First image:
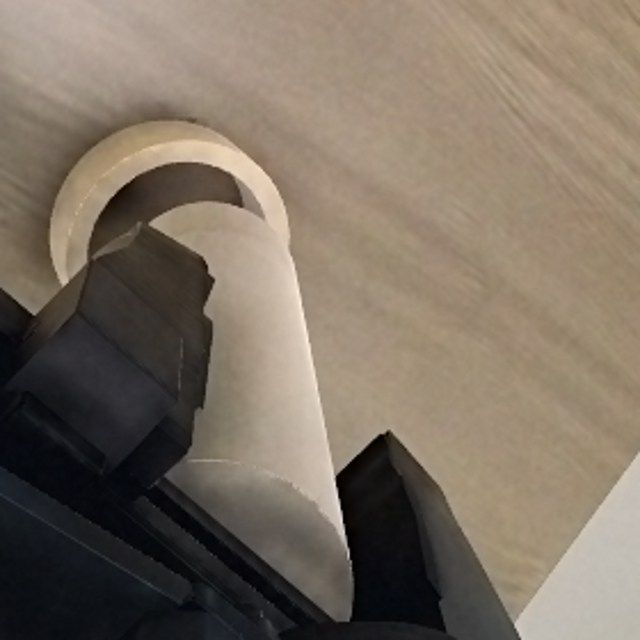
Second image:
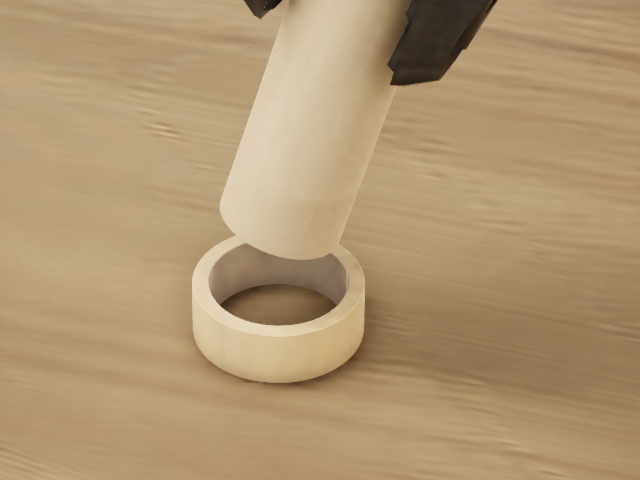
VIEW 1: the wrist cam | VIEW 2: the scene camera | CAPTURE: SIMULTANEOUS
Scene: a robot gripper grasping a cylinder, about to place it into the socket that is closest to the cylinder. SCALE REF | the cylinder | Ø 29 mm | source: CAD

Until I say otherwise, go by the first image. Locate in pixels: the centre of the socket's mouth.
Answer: (180, 252)

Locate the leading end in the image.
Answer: (207, 287)

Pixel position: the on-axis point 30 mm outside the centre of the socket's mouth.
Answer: (232, 317)

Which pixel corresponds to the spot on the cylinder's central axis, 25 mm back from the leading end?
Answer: (207, 344)

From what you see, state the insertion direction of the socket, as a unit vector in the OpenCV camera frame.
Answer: [-0.35, -0.22, 0.91]

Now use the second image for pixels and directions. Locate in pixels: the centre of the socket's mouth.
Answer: (278, 280)

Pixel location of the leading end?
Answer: (279, 222)

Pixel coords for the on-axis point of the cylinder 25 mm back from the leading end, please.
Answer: (311, 134)

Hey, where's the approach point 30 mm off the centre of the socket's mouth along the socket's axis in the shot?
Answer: (278, 178)

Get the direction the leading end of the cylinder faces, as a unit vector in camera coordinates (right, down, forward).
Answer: [-0.29, 0.79, 0.53]

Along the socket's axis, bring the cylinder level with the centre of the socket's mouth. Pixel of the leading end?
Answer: (279, 280)

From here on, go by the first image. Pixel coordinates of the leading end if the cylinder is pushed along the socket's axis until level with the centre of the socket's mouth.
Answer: (179, 252)

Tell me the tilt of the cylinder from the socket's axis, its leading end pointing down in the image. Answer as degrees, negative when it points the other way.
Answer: 3

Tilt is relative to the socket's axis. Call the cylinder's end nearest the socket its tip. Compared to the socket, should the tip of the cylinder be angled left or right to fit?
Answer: Left.

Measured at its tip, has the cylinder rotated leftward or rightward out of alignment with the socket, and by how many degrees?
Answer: Rightward, 17°
